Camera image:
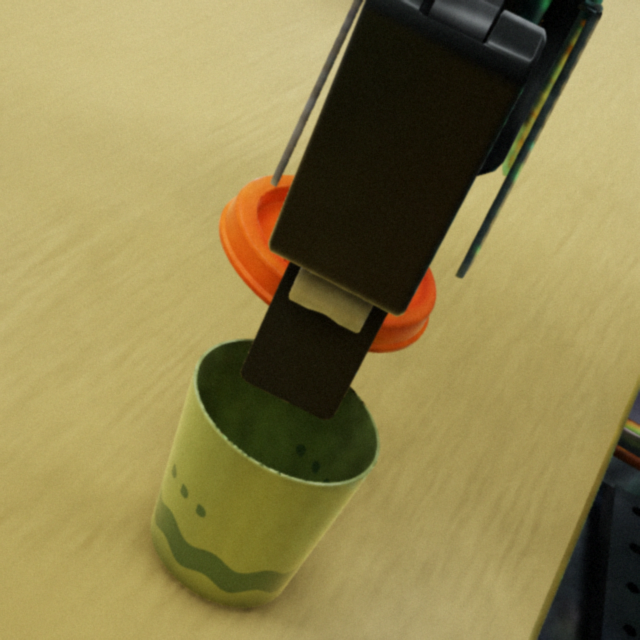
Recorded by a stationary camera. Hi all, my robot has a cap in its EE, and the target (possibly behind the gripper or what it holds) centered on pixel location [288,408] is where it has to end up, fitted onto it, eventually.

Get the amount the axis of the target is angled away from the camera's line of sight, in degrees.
54°
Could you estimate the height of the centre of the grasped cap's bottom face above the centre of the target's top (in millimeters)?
24.7 mm
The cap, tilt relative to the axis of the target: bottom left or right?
left
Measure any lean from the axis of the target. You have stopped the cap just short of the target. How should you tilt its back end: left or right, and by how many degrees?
Left, 4°
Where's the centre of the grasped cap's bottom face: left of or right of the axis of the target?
left
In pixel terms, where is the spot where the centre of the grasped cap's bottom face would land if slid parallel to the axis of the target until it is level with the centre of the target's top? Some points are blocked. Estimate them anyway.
[280, 352]
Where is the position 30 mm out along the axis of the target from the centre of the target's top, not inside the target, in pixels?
[344, 307]
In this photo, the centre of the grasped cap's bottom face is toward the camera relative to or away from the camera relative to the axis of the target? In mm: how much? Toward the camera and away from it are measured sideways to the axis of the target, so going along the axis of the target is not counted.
away, 17.8 mm
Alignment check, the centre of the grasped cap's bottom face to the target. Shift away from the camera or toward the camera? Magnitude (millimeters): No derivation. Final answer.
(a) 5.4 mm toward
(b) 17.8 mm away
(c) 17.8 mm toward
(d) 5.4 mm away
c
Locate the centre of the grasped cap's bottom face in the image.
[323, 271]
